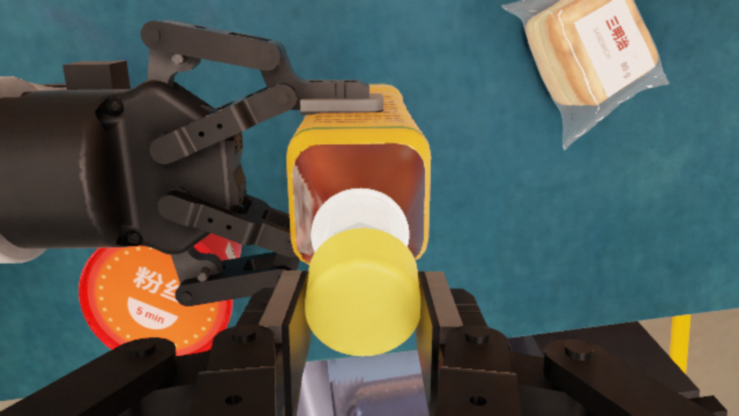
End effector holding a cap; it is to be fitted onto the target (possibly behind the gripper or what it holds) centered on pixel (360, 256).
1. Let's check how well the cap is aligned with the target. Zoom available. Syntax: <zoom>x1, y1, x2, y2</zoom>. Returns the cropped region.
<zoom>280, 190, 470, 380</zoom>
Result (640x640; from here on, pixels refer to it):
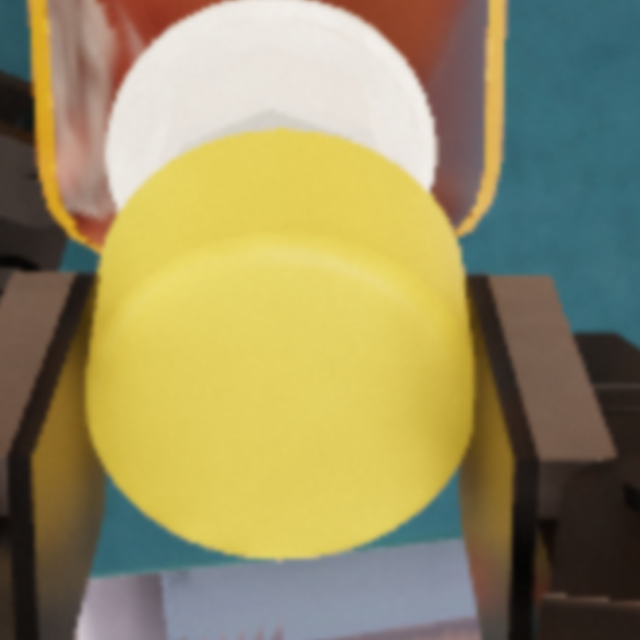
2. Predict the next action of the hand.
Tilt the cap's rear end 8 deg toward the viewer, pivoting on its leading end. Then guide it straight on.
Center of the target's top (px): (272,224)
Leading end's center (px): (281,288)
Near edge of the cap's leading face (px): (279,127)
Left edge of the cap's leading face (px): (98,290)
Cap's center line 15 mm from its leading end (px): (281,394)
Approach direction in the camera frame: [-0.02, -0.32, 0.95]
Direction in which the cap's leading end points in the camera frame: [-0.01, -0.44, 0.90]
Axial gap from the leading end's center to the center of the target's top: 13.4 mm
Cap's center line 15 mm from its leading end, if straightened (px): (282,372)
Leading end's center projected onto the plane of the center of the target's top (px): (279,224)
